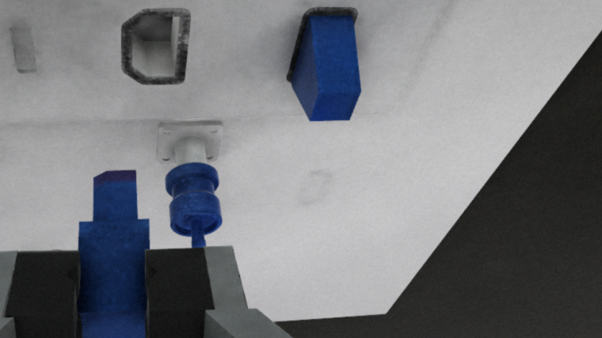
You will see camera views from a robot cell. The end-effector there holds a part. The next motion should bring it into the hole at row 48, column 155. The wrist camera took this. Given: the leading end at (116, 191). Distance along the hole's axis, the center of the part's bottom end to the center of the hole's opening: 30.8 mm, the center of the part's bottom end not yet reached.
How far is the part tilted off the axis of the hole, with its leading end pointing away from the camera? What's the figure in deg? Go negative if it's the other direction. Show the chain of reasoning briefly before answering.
If it were straight, the part would be seen about 58° from end-on
It's seen about 63° from end-on
Its back end leans 63 - 58 = 5° further from the camera, so its leading end points nearer to the camera
Answer: -5

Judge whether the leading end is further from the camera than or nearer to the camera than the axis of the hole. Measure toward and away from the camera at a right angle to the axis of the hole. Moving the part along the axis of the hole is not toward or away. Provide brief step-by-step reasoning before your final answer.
Leading end at (116, 191), hole at (155, 48)
Gap along the axis ≈ 30.8 mm
Pushed straight in, it lands at (112, 75)
Its miss has a component of 24.0 px further from the camera
Scale that way ≈ 3.12 px/mm
Offset = 24.0 / 3.12 = 7.7 mm
Answer: Further

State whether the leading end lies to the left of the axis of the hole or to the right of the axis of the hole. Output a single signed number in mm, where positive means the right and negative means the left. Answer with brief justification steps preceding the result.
Leading end at (116, 191), hole at (155, 48)
Gap along the axis ≈ 30.8 mm
Pushed straight in, it lands at (112, 75)
Its miss has a component of 44.2 px to the left
Scale that way ≈ 4.57 px/mm
Offset = 44.2 / 4.57 = 9.7 mm
Answer: -9.7
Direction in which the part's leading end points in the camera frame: [-0.09, -0.85, 0.52]
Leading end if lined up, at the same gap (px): (165, 166)
